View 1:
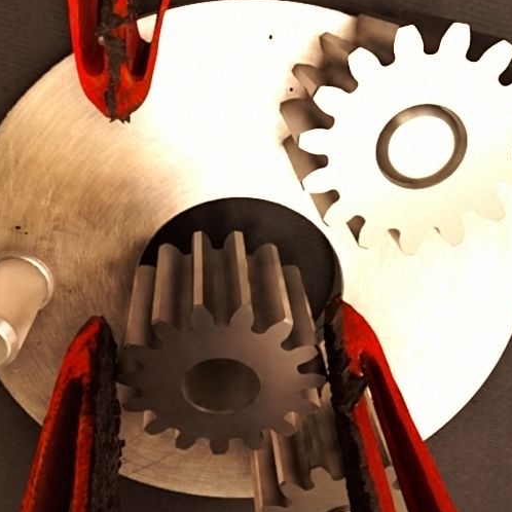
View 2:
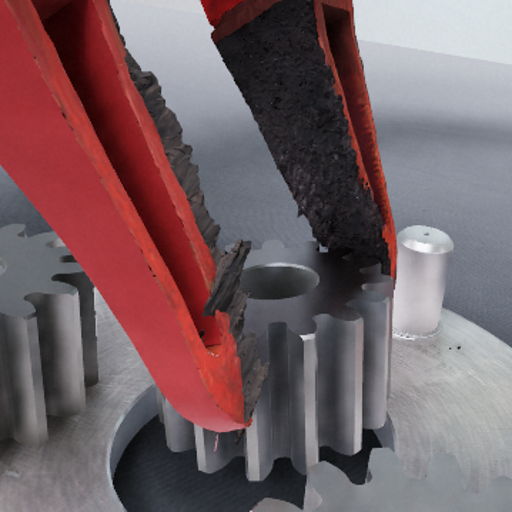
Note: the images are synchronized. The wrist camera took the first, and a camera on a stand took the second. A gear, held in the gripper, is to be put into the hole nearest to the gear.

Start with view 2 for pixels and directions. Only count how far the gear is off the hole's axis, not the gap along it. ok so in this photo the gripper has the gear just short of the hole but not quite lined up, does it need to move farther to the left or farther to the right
farther to the left

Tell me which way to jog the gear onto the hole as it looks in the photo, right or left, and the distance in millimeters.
Left, 2.9 millimeters

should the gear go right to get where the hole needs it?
no

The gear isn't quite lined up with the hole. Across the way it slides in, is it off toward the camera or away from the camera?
away

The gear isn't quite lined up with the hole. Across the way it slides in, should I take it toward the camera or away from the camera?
toward

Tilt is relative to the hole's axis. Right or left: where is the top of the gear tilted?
left

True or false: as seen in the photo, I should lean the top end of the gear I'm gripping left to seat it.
False

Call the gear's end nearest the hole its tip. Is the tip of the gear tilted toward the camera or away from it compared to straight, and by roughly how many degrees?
Toward the camera, 4.1°

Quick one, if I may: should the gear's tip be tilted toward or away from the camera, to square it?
Away
